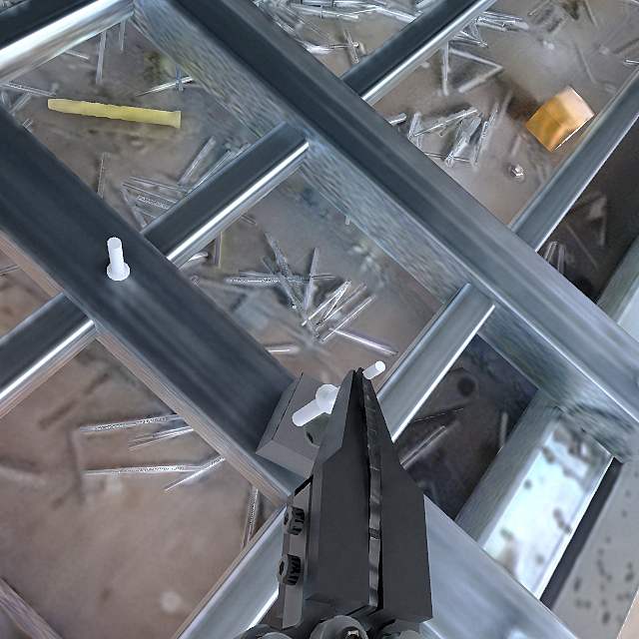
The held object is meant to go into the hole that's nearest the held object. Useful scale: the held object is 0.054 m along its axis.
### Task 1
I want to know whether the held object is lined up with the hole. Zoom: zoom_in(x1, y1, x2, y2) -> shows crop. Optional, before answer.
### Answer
zoom_in(210, 330, 370, 490)
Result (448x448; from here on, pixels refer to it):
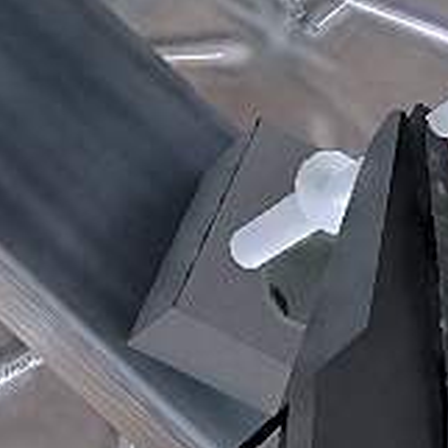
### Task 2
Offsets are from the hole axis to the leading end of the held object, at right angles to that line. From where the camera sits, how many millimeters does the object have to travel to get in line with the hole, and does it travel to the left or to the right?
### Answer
10 mm, to the right
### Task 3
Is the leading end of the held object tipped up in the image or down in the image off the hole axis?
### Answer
Down
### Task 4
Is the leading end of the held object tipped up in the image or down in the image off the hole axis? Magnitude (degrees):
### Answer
Down, 4°
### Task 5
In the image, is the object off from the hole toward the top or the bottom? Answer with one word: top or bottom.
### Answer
top
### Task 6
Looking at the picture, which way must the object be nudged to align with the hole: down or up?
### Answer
Down
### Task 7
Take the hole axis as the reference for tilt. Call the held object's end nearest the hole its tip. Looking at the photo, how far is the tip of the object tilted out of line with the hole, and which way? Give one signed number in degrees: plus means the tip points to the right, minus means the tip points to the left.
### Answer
-8°
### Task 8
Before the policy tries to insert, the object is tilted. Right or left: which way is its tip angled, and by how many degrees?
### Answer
Left, 8 degrees
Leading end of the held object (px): (248, 247)
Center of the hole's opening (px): (310, 279)
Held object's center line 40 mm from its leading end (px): (403, 146)
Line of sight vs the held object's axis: 26°
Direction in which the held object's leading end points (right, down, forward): [-0.40, 0.39, 0.83]
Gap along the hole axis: 9 mm
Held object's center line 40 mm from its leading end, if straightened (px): (347, 170)
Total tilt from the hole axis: 9°
